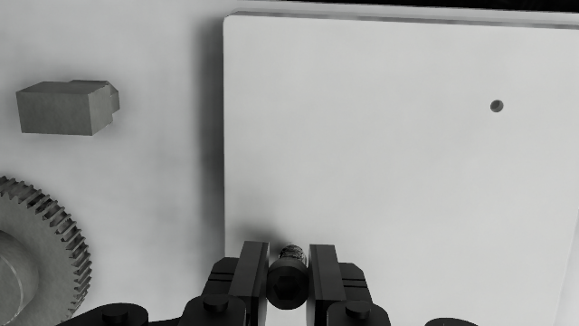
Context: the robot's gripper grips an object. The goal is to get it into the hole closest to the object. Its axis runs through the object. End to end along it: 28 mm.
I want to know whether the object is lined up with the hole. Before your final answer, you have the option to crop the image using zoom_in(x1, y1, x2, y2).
zoom_in(250, 206, 370, 326)
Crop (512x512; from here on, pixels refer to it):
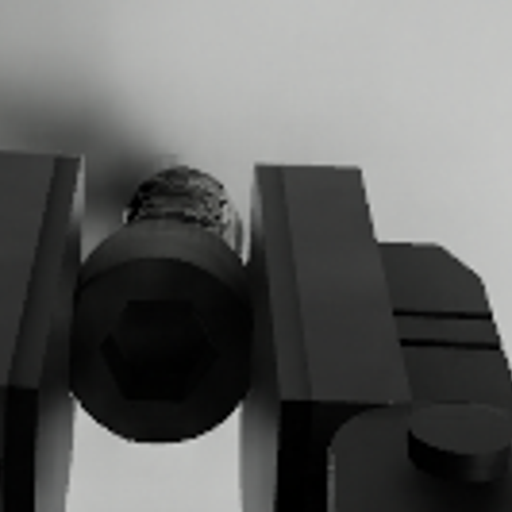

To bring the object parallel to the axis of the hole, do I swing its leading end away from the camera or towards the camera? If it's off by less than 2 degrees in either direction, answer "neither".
towards

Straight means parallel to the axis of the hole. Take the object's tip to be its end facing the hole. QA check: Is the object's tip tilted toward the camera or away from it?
The tip is tilted 12° away from the camera.

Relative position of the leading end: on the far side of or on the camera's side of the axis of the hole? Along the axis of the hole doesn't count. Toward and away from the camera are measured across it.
camera's side

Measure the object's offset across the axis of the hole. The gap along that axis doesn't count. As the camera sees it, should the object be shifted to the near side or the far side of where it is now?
the far side

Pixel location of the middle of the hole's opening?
[181, 235]

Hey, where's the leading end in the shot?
[182, 218]

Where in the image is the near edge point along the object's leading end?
[190, 166]

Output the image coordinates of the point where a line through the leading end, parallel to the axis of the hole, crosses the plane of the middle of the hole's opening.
[183, 211]

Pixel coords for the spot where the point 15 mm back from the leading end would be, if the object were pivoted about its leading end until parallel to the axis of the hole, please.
[163, 327]
